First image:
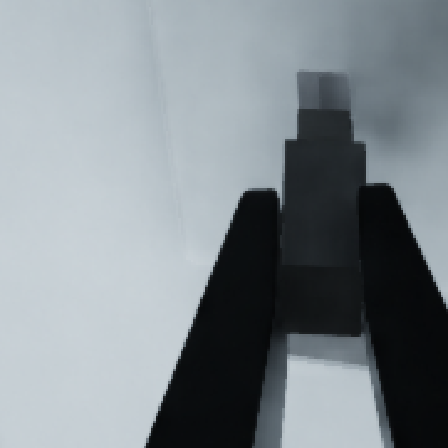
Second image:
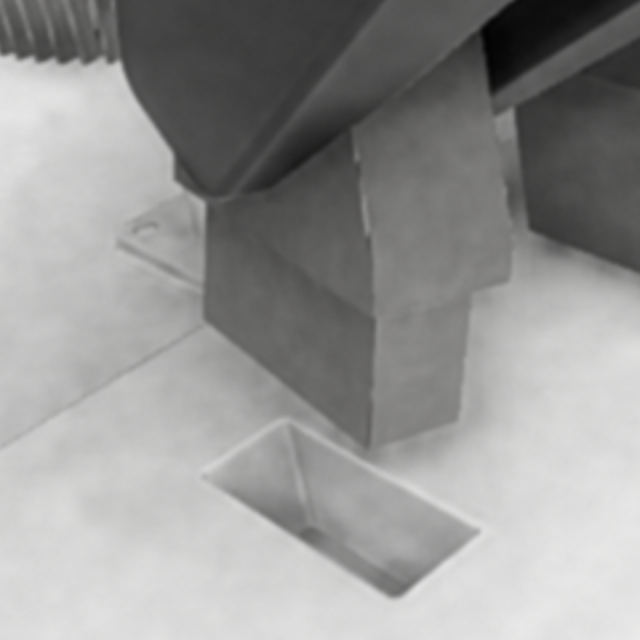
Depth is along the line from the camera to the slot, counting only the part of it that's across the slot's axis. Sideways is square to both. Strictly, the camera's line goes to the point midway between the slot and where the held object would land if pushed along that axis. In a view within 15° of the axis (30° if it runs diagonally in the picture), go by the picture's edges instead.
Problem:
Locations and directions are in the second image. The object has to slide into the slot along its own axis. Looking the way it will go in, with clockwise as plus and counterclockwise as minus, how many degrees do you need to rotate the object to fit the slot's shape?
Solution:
-7°

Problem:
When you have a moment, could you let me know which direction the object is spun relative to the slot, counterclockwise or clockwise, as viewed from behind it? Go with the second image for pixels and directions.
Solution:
Clockwise

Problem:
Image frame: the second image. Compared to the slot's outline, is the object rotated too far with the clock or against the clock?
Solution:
with

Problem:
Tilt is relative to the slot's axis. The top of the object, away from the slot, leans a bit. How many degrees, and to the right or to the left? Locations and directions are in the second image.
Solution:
14° to the right

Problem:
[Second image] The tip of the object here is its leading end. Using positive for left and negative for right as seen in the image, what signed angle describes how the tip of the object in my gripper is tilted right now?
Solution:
14°

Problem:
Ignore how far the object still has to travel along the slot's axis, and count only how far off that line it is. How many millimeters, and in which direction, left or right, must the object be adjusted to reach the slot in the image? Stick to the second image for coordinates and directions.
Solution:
1.3 mm, left

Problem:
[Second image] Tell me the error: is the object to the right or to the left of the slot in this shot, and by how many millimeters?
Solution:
To the right, 1.3 millimeters

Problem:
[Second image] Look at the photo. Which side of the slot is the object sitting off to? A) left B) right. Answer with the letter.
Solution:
B

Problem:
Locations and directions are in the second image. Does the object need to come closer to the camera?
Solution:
Yes.

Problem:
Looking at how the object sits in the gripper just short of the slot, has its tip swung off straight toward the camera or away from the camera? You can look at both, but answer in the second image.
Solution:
Its tip has swung 5° toward the camera.

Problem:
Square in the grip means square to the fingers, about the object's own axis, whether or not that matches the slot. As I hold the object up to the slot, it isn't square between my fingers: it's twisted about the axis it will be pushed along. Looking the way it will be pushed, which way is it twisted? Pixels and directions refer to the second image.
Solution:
Clockwise

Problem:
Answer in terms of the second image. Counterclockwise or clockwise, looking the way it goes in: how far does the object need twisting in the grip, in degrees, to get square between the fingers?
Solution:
counterclockwise, 6 degrees
